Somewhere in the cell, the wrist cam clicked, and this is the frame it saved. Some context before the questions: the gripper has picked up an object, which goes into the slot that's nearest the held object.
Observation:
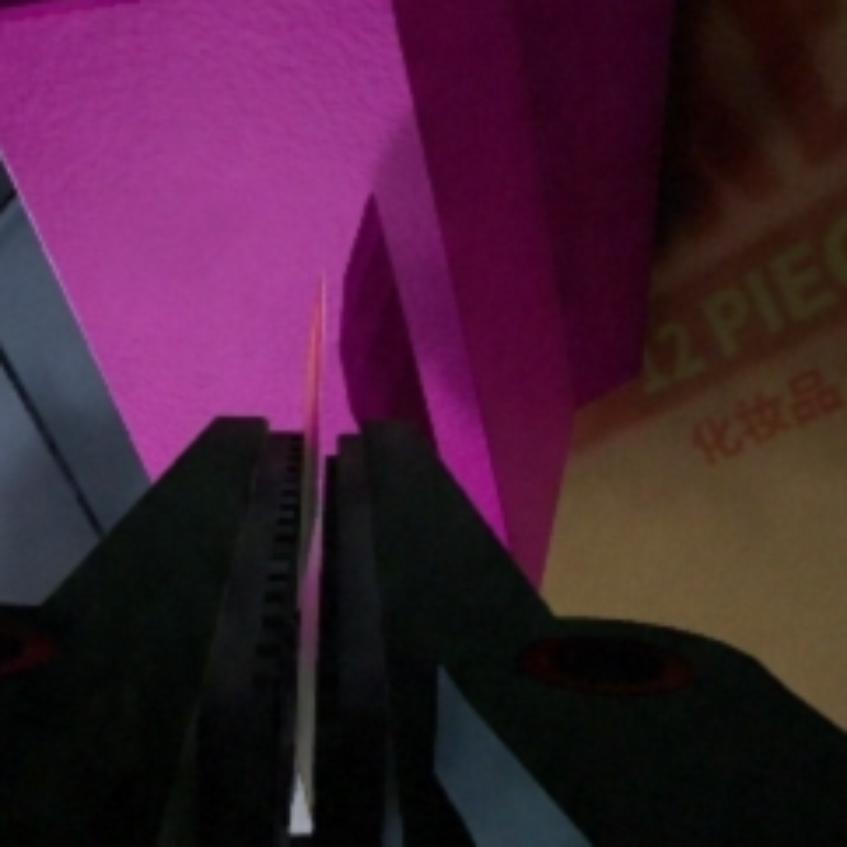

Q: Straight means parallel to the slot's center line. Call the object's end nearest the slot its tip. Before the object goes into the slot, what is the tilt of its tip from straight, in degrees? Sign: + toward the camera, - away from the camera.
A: -19°
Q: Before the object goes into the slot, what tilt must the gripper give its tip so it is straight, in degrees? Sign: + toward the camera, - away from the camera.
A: +19°
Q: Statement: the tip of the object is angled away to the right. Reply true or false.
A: false
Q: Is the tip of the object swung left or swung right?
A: It's swung left.
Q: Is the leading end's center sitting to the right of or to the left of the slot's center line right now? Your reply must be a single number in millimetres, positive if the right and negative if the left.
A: -0.5
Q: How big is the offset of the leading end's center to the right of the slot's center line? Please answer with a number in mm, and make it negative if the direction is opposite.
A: -0.5
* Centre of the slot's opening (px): x=387, y=406
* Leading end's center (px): x=353, y=498
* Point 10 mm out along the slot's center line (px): x=369, y=465
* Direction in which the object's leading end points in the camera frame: [-0.01, -0.61, 0.79]
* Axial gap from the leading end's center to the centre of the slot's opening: 15.7 mm
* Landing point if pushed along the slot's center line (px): x=383, y=404
